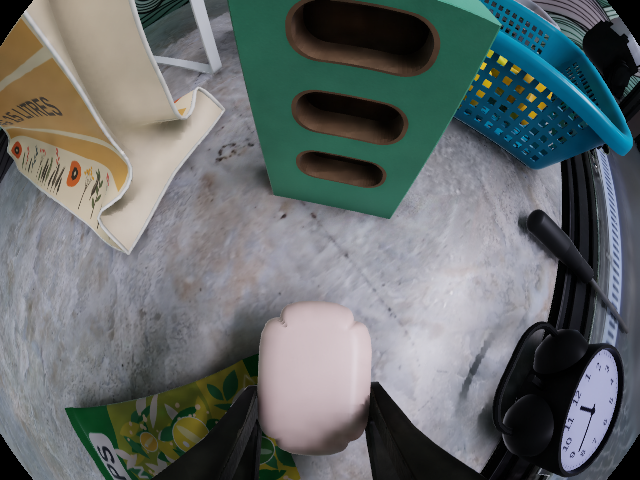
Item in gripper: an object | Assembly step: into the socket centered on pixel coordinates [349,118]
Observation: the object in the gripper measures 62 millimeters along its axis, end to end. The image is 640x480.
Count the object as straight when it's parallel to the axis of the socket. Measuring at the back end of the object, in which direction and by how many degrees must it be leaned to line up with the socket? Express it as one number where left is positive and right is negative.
+10°

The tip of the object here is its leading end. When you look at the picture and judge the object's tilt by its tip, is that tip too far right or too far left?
The tip is too far left.

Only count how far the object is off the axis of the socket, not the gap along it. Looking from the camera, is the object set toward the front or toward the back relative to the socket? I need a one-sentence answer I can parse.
It is set toward the back.
